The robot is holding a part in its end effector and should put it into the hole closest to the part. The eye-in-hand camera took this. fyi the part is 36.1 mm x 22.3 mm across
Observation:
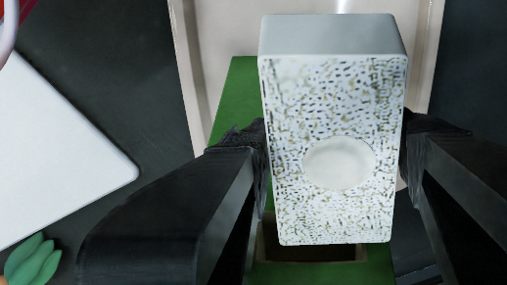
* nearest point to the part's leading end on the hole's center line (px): (308, 210)
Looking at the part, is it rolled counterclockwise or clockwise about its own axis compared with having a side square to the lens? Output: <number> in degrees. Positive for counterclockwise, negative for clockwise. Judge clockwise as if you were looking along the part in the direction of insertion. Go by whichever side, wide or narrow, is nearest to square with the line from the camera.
3
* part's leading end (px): (332, 218)
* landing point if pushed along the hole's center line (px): (332, 244)
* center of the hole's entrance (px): (309, 235)
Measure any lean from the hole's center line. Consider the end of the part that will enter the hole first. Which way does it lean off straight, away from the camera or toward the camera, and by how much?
Away from the camera, 4°
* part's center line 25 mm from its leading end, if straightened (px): (333, 162)
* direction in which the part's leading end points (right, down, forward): [0.06, 0.79, 0.62]
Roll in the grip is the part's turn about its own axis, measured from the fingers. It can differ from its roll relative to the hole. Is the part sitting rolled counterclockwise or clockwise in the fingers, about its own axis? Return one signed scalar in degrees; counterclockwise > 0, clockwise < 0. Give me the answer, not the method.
-1
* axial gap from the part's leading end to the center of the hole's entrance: 13.2 mm
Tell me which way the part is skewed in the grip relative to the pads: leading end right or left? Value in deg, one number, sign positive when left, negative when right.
-1
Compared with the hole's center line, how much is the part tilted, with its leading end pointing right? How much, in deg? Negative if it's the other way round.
1
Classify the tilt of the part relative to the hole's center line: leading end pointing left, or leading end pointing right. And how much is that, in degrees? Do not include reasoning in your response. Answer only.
1° right
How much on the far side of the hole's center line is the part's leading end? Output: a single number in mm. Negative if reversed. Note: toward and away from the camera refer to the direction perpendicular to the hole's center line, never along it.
-3.8
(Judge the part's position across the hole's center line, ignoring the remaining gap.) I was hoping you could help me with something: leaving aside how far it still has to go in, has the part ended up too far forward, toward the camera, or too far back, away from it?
forward
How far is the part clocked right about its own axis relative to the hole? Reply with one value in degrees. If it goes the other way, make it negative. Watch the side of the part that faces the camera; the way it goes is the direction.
1
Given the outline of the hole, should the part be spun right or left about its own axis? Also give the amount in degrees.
1° left
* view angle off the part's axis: 39°
